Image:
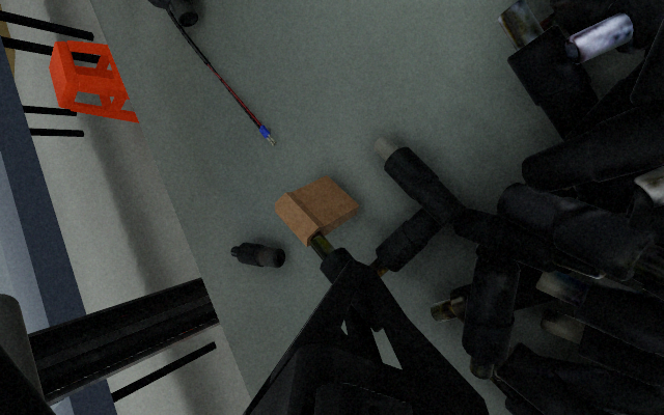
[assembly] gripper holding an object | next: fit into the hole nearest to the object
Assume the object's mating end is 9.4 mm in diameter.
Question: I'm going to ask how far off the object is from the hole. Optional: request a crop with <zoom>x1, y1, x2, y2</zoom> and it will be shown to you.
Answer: <zoom>290, 170, 400, 280</zoom>
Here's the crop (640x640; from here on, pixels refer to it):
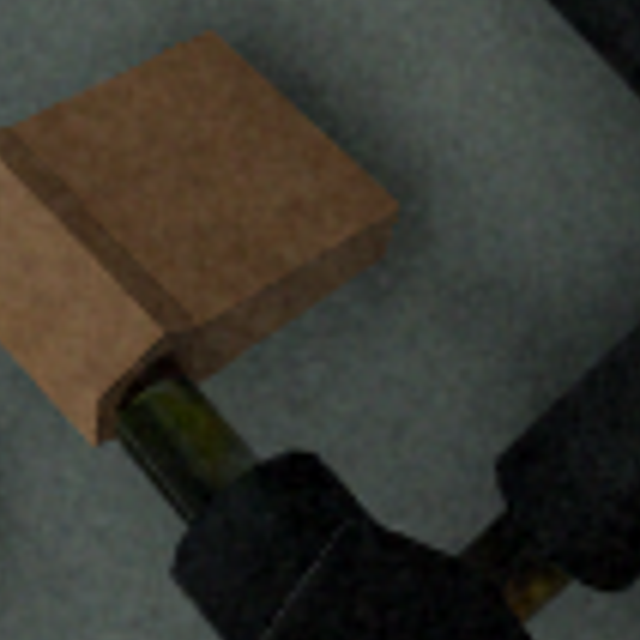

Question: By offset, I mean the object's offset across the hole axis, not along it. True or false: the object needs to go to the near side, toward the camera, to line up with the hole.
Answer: False
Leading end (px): (150, 406)
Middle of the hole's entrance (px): (156, 383)
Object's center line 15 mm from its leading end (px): (247, 520)
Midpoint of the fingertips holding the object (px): (361, 619)
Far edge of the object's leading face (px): (163, 419)
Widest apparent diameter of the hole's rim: 101 px
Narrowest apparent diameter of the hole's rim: 38 px
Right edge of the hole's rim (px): (194, 348)
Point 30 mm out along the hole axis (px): (363, 605)
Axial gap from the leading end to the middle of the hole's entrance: 2 mm
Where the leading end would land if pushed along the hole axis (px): (135, 389)
